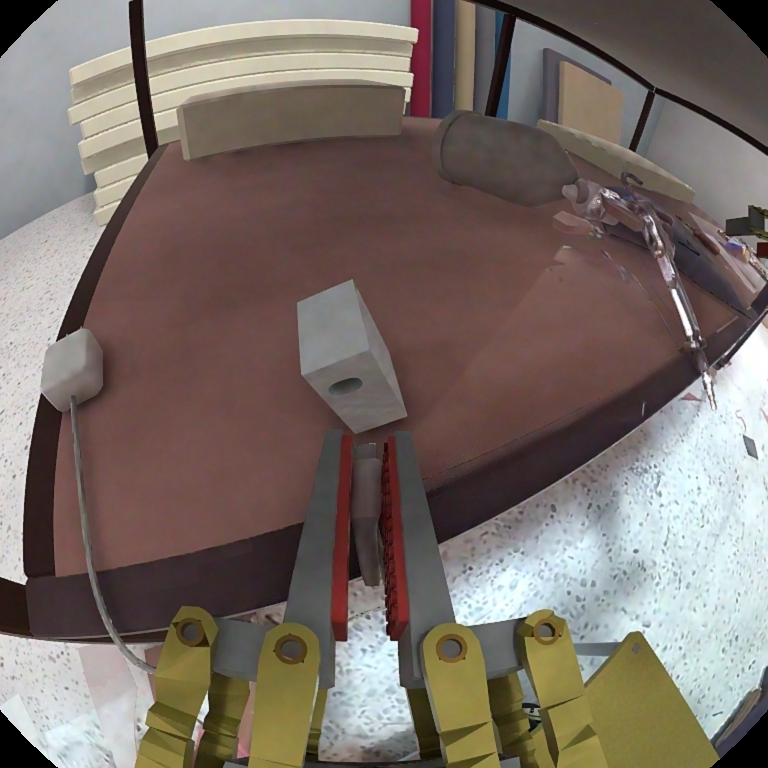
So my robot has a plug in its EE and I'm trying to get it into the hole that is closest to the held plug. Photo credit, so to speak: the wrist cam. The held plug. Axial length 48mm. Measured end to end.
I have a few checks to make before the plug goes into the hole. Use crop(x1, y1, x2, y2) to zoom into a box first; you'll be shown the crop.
crop(260, 320, 470, 530)
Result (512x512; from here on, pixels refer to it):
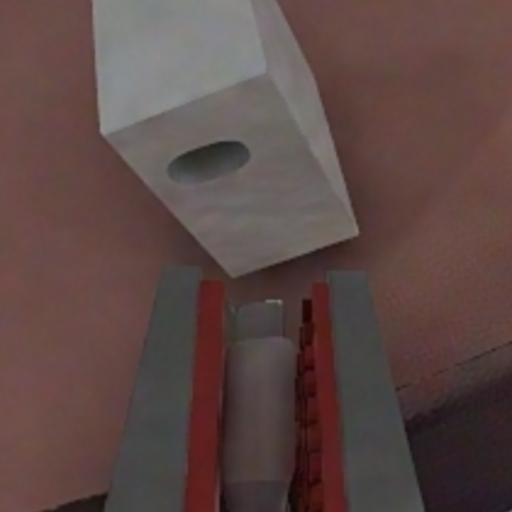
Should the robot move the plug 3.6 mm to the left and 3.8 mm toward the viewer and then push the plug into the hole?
No. Tilt the plug's back end 10° to the right, pivoting on its leading end. Then make that move, and guide it straight in.
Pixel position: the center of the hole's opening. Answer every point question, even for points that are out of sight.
(208, 163)
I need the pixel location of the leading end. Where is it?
(260, 303)
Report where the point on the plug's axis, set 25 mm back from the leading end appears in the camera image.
(261, 473)
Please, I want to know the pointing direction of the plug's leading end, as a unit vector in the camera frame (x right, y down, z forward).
[-0.03, -0.80, 0.60]
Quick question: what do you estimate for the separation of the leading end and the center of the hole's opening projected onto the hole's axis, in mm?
23.2 mm
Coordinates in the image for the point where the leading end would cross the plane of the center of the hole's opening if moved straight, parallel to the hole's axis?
(233, 173)
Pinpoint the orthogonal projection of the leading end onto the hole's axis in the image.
(232, 296)
